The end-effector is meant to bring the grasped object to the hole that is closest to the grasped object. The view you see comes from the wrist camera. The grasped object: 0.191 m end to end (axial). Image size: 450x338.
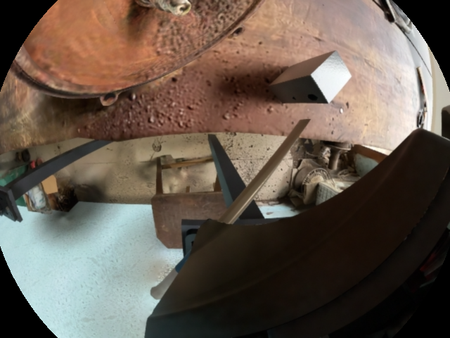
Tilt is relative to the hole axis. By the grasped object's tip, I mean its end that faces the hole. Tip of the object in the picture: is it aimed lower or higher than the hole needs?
higher
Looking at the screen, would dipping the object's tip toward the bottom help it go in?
Yes
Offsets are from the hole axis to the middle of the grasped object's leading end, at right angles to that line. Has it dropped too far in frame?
Yes
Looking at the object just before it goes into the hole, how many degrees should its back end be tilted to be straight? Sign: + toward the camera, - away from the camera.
-11°
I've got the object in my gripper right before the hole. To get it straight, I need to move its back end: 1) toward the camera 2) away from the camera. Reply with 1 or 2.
2
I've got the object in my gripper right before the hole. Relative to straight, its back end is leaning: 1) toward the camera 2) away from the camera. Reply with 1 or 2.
1
